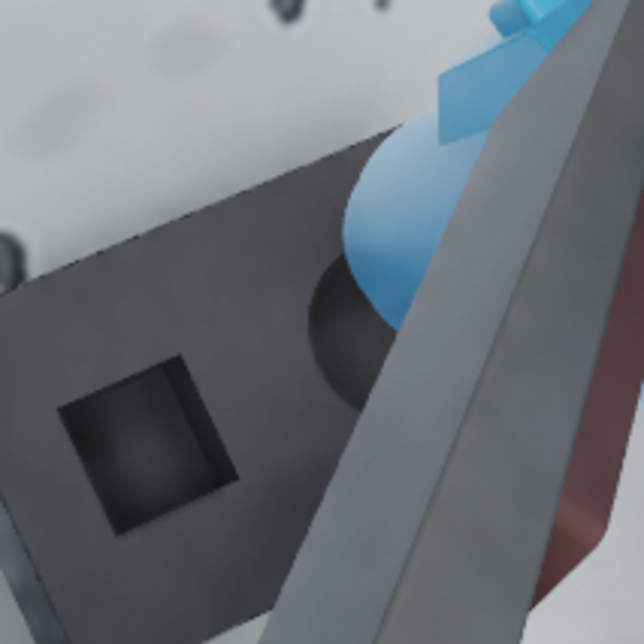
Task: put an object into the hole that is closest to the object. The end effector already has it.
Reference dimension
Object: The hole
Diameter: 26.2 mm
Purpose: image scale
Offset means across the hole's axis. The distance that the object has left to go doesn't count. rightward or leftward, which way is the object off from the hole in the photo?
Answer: leftward
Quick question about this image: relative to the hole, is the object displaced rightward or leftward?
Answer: It's displaced leftward.
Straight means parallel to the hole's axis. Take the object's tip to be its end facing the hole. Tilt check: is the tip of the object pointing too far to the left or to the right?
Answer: right
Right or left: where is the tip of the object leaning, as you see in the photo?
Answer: right
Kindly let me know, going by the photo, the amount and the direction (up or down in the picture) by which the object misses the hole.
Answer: Up, 3.1 mm
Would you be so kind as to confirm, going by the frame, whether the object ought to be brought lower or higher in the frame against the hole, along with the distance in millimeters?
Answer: Lower, 3.1 mm
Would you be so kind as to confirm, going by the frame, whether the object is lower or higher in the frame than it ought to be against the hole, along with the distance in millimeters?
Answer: Higher, 3.1 mm
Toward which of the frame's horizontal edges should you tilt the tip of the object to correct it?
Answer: Toward the bottom edge
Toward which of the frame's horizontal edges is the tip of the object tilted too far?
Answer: Toward the top edge
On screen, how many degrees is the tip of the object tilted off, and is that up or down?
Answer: 13.4°, up
